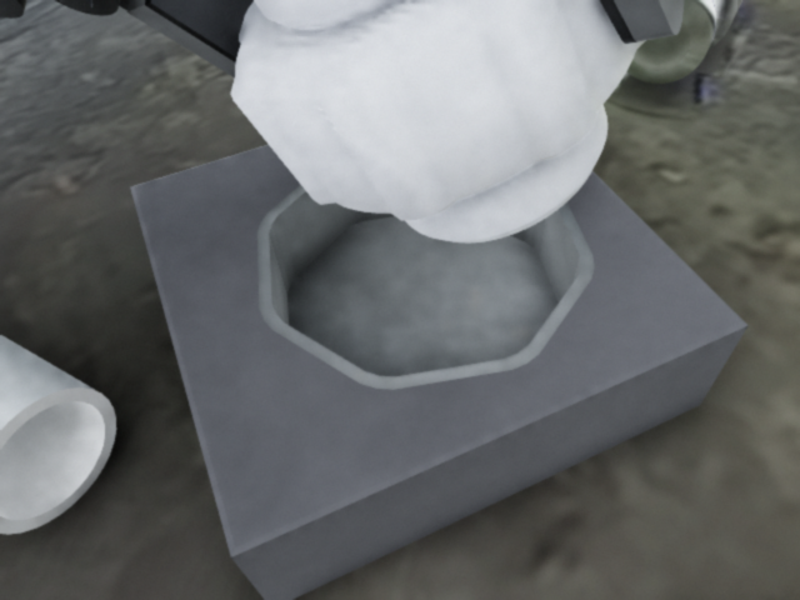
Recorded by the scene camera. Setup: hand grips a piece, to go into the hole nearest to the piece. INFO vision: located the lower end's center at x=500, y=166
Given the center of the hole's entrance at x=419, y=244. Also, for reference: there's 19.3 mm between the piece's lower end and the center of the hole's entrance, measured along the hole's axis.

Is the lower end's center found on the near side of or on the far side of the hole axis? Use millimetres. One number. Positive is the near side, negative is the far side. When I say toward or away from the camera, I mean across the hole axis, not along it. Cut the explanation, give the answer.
-3
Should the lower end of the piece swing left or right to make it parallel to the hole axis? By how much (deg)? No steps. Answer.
25° left
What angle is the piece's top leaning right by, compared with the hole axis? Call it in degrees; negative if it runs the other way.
-25
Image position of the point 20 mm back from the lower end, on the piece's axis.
x=459, y=85
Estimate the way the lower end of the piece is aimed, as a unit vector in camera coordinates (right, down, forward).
[0.46, 0.58, 0.67]
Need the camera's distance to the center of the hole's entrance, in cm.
14.3 cm
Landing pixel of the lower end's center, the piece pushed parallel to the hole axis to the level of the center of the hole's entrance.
x=494, y=235
